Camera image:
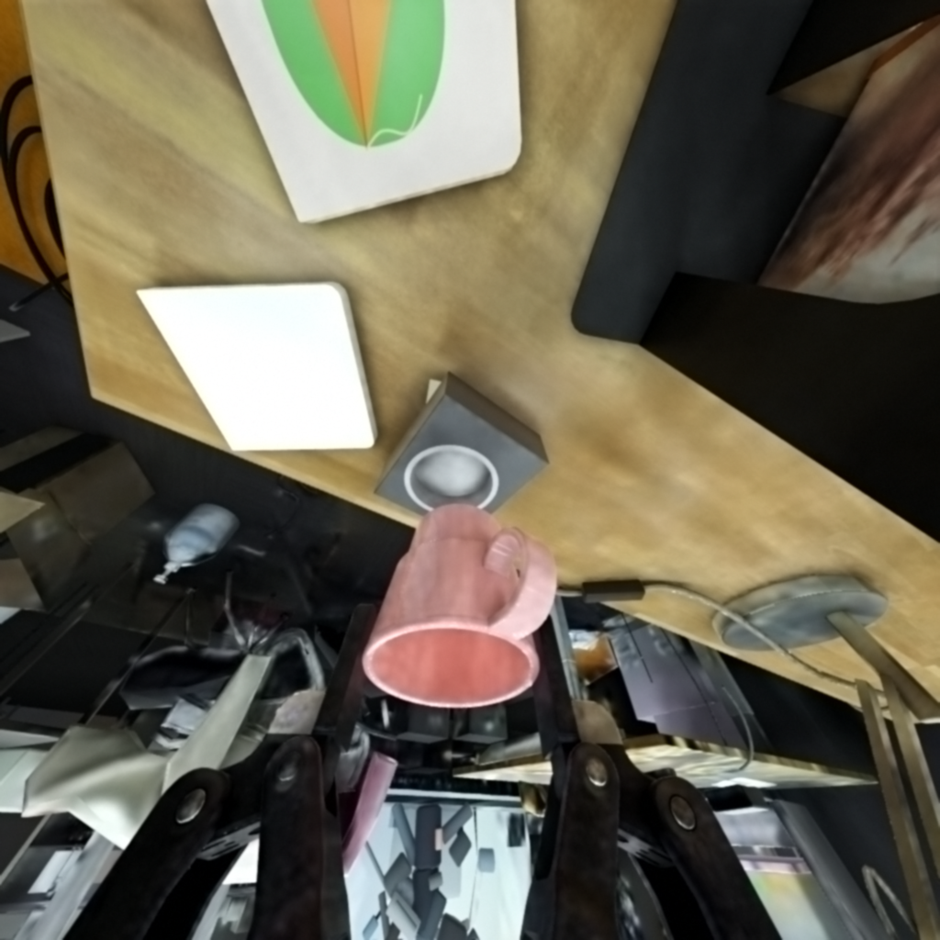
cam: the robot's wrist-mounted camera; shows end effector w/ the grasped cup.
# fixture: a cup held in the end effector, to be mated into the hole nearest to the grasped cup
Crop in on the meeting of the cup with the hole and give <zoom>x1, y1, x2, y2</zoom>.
<zoom>310, 380, 680, 750</zoom>
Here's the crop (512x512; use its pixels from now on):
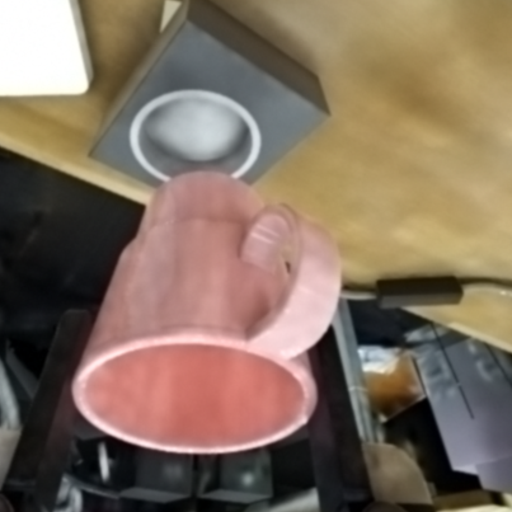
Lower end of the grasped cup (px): x=206, y=216
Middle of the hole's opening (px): x=195, y=143
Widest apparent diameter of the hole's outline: 115 px
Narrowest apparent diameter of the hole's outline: 86 px
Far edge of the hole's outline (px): x=193, y=183
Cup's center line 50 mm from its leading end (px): x=198, y=343
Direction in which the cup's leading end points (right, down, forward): [0.01, -0.54, 0.84]
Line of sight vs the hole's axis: 41.9°
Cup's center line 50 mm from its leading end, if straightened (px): x=199, y=353
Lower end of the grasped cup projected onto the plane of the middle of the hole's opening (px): x=209, y=155
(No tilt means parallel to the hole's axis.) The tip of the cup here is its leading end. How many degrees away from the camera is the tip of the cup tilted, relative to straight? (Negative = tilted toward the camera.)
6.4°
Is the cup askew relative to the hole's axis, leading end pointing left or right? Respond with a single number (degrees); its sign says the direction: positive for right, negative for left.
0.6
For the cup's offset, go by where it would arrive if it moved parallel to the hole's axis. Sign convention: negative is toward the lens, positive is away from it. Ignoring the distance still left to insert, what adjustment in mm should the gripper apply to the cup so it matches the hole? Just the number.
-6.5
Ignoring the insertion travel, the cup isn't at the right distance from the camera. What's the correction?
Bring it closer to the camera.
